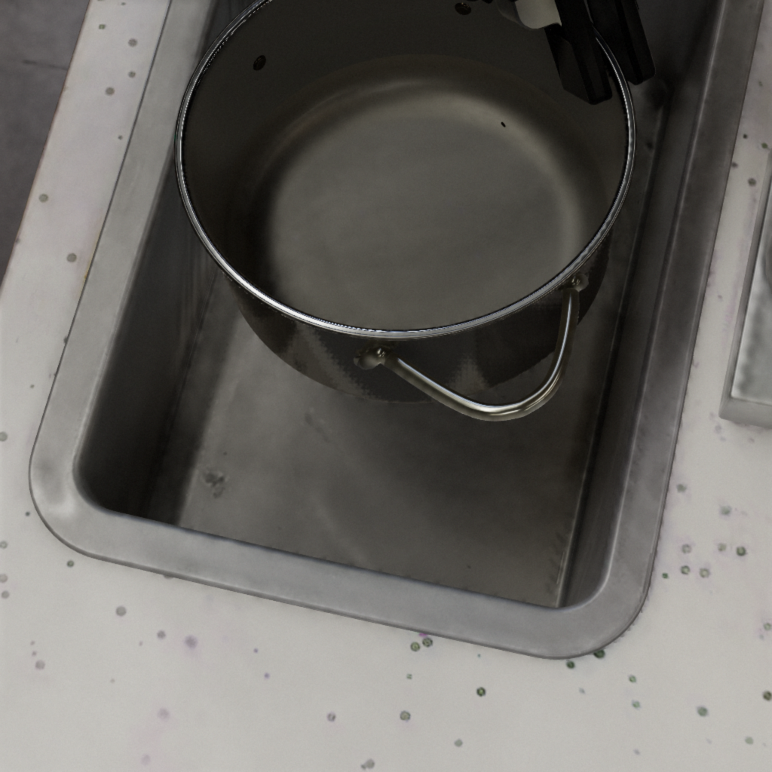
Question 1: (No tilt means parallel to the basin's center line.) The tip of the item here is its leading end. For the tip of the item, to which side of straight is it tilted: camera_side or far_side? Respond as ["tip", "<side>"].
["tip", "camera_side"]
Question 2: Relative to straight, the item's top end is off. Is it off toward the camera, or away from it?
away
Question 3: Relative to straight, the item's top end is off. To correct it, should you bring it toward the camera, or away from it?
toward
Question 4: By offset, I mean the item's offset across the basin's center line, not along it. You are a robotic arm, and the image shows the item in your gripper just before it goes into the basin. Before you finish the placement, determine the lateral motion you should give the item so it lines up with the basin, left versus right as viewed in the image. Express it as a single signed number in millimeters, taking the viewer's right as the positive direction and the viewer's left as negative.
-1 mm
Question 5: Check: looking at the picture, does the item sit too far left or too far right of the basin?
Too far right
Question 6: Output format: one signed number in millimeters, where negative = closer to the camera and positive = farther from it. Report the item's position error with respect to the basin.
-11
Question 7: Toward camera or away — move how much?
11 mm away from the camera.
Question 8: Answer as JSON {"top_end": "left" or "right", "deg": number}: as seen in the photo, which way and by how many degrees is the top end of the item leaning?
{"top_end": "left", "deg": 3}
